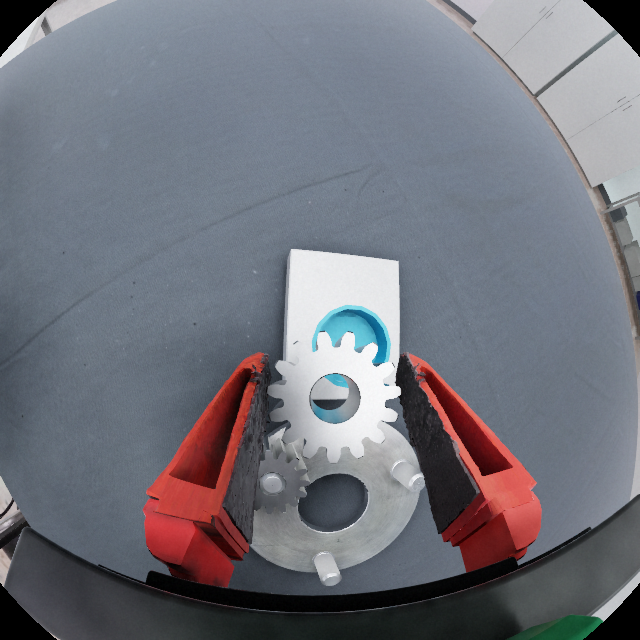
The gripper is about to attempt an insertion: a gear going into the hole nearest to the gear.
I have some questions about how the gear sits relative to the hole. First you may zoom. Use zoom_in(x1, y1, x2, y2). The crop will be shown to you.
zoom_in(160, 210, 430, 480)
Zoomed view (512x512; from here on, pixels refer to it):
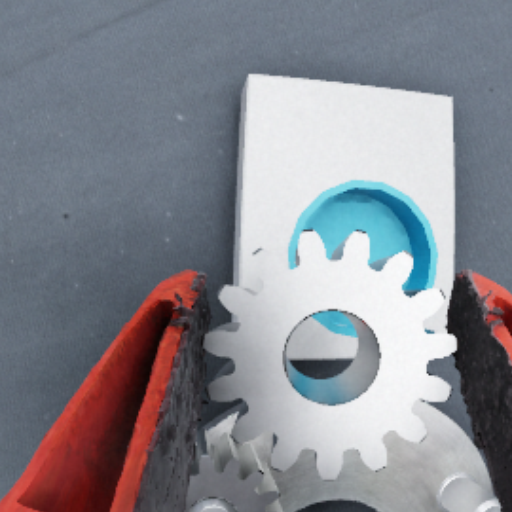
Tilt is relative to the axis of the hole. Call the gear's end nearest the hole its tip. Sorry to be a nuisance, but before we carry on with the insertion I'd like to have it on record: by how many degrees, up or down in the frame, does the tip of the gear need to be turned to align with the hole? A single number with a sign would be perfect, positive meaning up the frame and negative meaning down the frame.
+3°
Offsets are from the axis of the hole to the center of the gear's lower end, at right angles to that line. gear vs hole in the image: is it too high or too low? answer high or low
low
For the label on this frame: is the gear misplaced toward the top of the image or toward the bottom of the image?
Bottom
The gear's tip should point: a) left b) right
a
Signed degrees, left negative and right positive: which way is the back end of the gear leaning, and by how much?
-10°
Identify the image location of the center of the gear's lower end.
(321, 343)
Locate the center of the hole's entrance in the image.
(366, 258)
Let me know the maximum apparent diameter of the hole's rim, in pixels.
142
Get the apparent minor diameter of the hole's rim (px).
134
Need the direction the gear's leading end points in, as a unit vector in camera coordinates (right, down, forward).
[-0.04, 0.15, 0.99]
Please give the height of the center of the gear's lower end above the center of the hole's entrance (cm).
5.33
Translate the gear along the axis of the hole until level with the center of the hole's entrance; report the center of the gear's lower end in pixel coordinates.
(277, 317)
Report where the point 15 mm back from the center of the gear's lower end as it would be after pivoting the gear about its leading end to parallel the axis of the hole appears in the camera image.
(341, 355)
